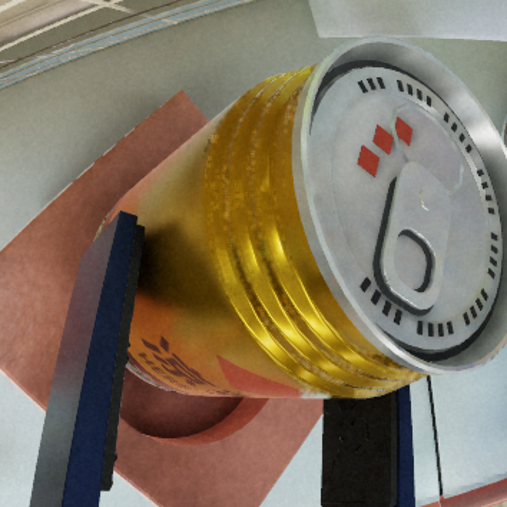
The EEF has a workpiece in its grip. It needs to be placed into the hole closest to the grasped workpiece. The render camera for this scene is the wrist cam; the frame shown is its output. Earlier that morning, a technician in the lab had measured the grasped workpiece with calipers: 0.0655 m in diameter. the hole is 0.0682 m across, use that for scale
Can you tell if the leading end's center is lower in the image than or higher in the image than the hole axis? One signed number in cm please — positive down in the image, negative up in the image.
-1.53
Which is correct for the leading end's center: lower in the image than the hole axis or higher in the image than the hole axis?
higher
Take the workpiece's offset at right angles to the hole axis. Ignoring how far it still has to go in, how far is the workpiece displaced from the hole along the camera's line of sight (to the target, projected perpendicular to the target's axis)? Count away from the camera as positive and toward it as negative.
-1.8 mm
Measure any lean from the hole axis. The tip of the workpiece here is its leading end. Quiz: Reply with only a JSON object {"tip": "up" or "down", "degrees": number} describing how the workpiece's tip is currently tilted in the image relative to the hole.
{"tip": "down", "degrees": 4}
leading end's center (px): [193, 283]
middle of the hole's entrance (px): [195, 334]
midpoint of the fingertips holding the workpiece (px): [251, 287]
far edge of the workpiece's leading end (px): [281, 277]
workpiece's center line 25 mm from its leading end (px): [236, 268]
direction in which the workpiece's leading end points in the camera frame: [-0.53, 0.21, 0.82]
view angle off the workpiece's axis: 28°
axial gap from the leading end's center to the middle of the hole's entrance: 0.50 cm
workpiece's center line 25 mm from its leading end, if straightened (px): [237, 275]
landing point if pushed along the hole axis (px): [185, 284]
